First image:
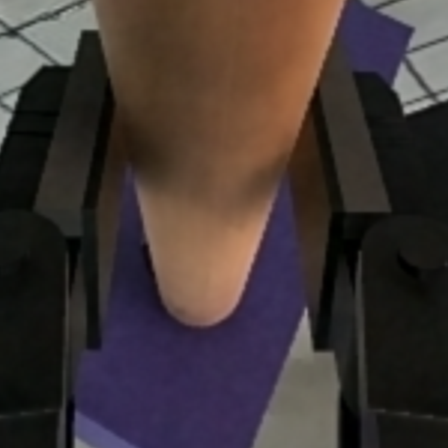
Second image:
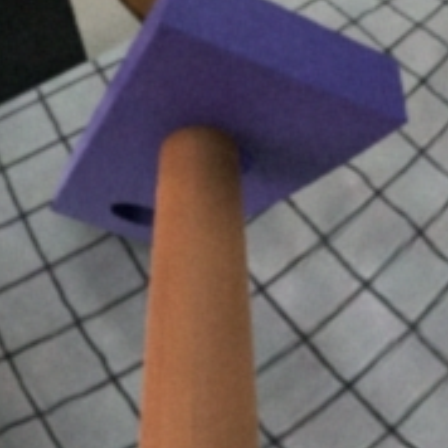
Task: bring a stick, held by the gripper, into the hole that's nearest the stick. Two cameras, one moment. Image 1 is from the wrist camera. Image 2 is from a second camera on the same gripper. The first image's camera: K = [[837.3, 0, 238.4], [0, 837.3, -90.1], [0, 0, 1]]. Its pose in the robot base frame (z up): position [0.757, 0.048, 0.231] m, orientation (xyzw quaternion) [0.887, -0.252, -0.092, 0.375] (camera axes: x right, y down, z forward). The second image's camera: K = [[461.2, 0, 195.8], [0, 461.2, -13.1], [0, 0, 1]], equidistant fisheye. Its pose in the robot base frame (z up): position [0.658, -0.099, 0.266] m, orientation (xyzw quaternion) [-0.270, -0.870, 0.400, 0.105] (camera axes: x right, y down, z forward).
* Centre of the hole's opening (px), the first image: [189, 245]
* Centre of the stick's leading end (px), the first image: [200, 280]
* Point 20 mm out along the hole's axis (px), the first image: [200, 216]
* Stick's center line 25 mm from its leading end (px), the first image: [201, 265]
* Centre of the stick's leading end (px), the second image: [199, 151]
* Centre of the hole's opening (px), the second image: [211, 159]
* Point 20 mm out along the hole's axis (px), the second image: [202, 213]
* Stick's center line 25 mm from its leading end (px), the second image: [199, 217]
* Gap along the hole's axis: 3 mm
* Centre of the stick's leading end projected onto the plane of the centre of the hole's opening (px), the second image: [201, 142]
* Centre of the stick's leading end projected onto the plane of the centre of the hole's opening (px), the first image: [199, 284]
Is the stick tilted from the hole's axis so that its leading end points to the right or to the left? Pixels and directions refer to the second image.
Left
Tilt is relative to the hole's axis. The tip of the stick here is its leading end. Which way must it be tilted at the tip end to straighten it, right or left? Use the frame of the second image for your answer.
right
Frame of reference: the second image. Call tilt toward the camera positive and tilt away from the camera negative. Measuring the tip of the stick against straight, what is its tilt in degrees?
-14°
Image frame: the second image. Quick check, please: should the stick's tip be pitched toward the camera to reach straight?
Yes
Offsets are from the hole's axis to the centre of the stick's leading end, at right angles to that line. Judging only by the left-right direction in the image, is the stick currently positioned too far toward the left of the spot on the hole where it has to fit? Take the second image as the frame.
Yes
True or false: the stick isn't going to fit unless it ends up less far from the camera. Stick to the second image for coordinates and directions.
False
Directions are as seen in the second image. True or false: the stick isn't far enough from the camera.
True
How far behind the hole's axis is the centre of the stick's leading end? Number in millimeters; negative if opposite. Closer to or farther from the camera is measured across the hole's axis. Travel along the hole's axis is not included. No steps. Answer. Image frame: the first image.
-9
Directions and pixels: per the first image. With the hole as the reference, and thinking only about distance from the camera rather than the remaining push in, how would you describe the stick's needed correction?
Further from the camera
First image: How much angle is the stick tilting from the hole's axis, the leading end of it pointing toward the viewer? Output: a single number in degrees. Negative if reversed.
-15
